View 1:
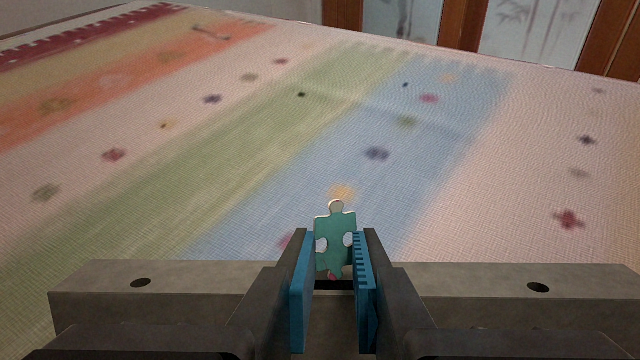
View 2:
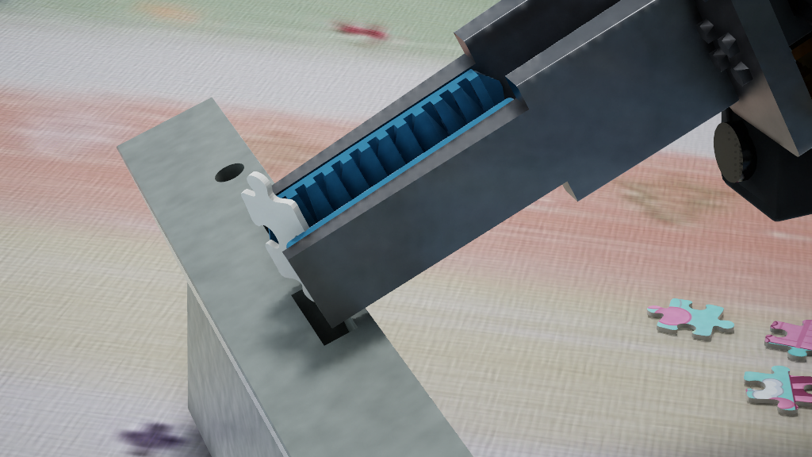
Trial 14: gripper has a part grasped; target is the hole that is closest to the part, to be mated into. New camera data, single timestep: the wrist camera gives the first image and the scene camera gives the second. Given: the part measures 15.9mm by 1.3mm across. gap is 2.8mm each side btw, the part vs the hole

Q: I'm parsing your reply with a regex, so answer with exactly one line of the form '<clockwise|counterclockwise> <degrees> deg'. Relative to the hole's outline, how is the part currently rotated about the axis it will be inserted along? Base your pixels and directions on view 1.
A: counterclockwise 25 deg
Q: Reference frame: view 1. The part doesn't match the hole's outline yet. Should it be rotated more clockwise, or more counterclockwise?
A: It should be rotated more clockwise.
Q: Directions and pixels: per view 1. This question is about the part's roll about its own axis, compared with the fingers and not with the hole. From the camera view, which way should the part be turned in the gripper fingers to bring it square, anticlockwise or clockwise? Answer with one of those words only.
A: clockwise
